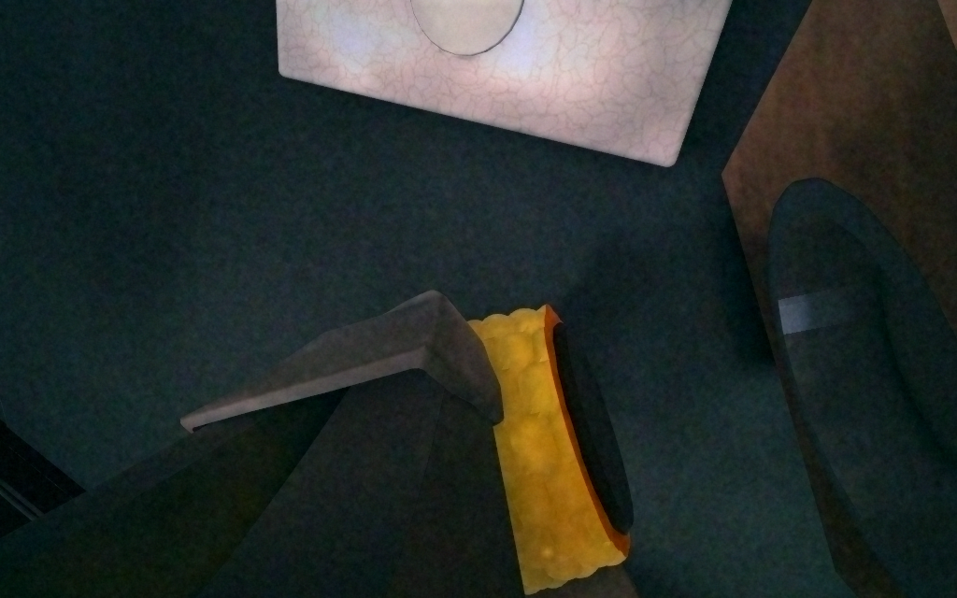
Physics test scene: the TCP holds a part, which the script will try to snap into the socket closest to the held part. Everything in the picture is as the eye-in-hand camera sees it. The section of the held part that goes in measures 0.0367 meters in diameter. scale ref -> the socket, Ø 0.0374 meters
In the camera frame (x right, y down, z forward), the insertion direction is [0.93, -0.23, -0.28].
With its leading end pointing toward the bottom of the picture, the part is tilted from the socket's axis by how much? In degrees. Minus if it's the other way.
-6

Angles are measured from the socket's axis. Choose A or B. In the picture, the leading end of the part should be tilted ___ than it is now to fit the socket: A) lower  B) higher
A

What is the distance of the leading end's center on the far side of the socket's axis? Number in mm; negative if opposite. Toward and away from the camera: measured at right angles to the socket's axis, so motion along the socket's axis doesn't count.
6.0

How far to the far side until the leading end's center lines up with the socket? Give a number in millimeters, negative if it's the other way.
-6.0

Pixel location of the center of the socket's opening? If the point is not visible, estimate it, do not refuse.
(845, 381)

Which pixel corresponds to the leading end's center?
(600, 419)

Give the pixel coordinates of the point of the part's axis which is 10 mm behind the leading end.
(531, 437)

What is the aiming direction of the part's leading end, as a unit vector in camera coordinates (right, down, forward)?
[0.91, -0.33, -0.26]

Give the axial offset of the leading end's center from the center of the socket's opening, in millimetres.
27.1

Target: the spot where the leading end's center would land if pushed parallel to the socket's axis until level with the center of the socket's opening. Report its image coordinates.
(826, 382)
